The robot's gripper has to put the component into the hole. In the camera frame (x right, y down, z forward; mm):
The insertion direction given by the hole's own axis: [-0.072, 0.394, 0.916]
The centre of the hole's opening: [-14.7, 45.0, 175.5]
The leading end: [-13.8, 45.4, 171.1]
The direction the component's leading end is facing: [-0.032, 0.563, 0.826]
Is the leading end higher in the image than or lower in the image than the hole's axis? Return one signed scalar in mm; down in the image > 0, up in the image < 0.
2
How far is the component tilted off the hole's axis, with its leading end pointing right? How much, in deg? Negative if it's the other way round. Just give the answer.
2
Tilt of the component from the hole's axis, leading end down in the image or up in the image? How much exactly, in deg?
11° down
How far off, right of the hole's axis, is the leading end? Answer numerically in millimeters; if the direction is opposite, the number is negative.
1
